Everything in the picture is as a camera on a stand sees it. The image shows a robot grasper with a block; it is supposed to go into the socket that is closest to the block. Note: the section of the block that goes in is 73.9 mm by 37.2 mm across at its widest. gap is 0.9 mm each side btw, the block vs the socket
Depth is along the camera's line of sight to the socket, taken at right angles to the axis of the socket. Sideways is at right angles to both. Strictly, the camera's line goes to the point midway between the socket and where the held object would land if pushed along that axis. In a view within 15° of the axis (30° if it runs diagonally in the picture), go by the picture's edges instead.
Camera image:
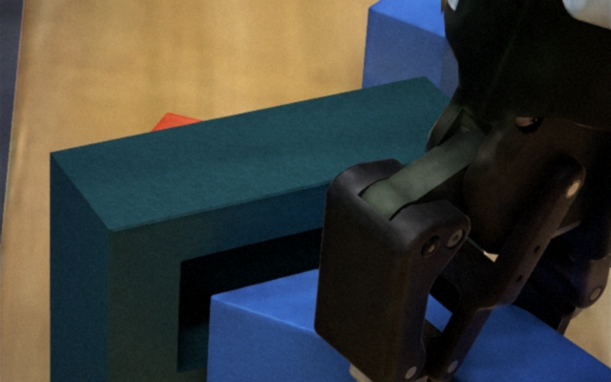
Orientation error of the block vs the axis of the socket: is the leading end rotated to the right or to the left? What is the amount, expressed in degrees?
8° left
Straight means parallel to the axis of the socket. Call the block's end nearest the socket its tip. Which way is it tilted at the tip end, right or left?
left
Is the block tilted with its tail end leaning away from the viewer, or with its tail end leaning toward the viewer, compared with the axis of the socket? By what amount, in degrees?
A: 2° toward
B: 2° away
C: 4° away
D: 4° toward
A
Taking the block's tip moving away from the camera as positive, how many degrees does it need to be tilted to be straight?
-2°
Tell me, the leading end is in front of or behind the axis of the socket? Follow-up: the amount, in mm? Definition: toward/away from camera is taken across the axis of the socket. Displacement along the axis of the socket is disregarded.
7 mm behind
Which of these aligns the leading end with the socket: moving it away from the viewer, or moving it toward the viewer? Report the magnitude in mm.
7 mm toward
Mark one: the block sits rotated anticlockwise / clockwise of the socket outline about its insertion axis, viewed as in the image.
clockwise
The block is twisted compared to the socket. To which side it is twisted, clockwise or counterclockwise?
Clockwise
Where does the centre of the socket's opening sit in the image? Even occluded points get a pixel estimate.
(298, 288)
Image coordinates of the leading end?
(316, 323)
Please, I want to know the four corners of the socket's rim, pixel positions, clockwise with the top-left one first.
(180, 260), (418, 204), (407, 314), (176, 374)
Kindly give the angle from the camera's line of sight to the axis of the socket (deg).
44
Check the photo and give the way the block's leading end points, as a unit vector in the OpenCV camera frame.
[-0.55, -0.39, 0.74]
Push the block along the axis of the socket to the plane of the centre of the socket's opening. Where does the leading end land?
(303, 308)
